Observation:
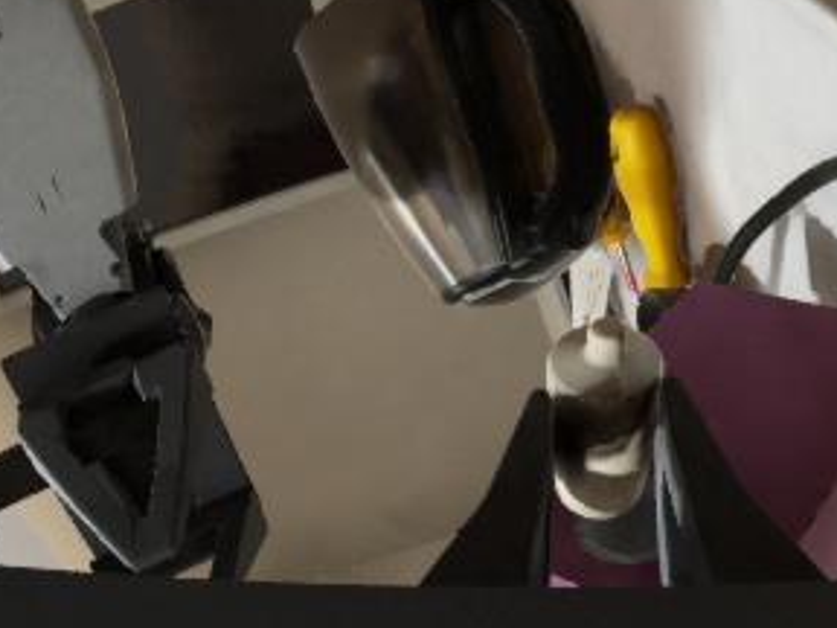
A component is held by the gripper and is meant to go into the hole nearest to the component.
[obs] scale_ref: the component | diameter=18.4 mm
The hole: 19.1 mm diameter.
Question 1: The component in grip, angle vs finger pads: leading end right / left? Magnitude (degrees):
left, 1 deg
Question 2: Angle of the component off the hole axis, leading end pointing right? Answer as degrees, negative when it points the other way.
-11
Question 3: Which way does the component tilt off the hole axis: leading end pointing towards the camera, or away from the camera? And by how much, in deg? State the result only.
away, 10 deg
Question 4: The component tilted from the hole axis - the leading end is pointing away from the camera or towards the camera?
away
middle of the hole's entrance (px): (636, 516)
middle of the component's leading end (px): (599, 486)
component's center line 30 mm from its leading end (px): (605, 368)
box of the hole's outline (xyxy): [585, 480, 687, 554]
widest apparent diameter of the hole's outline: 103 px
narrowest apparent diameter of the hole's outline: 72 px
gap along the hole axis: 9 mm
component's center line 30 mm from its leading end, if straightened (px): (564, 354)
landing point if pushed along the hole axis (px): (608, 520)
